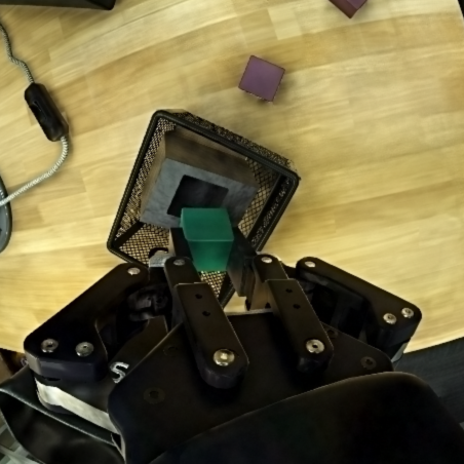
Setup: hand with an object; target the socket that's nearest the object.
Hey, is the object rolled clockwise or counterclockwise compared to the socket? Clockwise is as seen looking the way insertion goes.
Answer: Counterclockwise

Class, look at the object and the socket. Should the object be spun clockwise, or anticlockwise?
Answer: clockwise

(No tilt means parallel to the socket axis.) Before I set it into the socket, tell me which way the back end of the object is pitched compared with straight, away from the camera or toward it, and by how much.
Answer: Away from the camera by 6°

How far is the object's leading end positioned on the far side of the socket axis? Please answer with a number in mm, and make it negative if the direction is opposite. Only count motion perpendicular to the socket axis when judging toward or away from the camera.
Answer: 14.5

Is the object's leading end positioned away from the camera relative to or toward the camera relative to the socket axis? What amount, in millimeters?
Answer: Away, 14.5 mm

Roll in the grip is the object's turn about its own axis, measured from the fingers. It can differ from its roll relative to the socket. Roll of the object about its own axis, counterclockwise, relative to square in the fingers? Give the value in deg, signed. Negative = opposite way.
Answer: 0

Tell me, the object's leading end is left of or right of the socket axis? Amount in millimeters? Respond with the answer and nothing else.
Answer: Right, 0.2 mm

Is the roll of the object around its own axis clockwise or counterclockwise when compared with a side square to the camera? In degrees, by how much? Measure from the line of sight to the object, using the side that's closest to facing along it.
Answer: Clockwise, 15°

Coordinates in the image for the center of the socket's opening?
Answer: (197, 201)

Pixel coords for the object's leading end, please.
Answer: (201, 223)

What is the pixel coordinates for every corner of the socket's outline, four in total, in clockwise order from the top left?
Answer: (183, 174), (229, 189), (209, 225), (165, 213)

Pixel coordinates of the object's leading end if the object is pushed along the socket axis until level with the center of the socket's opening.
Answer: (201, 221)
